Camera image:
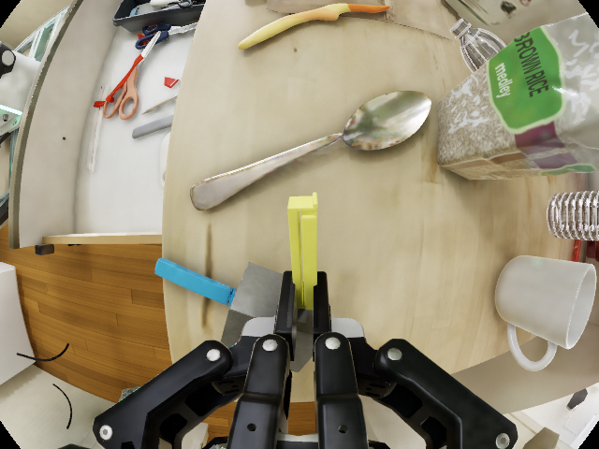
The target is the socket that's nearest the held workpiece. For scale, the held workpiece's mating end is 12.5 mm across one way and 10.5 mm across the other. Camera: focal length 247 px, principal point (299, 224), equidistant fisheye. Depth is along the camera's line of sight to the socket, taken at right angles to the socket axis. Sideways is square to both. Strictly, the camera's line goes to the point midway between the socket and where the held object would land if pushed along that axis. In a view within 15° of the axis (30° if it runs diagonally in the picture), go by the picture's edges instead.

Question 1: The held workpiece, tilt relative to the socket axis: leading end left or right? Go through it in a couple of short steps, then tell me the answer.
Leading end at (305, 302)
50 mm back along its center line: (302, 212)
If it were straight, that would be at (353, 219)
The difference has a component of 46.7 px left
At about 2.61 px/mm, that's 46.7 / 2.61 = 17.9 mm
Its back end leans asin(17.9 / 50) = 21° that way, so its leading end points right
Answer: right
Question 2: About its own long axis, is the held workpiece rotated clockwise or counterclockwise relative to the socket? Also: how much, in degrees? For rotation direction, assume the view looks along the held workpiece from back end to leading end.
counterclockwise, 3 degrees
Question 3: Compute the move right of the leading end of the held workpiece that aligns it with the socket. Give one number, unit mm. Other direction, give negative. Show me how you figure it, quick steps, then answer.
Leading end at (305, 302), socket at (296, 310)
Gap along the axis ≈ 9.2 mm
Pushed straight in, it lands at (299, 313)
Its miss has a component of 4.0 px right
Scale that way ≈ 1.92 px/mm
Offset = 4.0 / 1.92 = 2.1 mm
Answer: -2.1
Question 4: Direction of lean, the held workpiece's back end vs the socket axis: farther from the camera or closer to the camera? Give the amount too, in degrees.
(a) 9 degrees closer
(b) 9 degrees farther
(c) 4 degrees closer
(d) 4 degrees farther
a
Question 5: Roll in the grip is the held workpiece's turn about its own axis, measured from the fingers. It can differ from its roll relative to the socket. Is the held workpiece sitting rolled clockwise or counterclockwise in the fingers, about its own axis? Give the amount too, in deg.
0 degrees
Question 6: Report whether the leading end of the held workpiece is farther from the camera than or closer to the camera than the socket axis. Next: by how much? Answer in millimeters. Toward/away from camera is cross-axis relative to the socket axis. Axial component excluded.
closer, 1.0 mm
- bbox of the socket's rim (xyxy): [285, 300, 307, 322]
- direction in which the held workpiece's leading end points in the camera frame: [0.04, 0.87, 0.50]
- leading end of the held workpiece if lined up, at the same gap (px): (303, 299)
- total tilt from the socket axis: 23 degrees
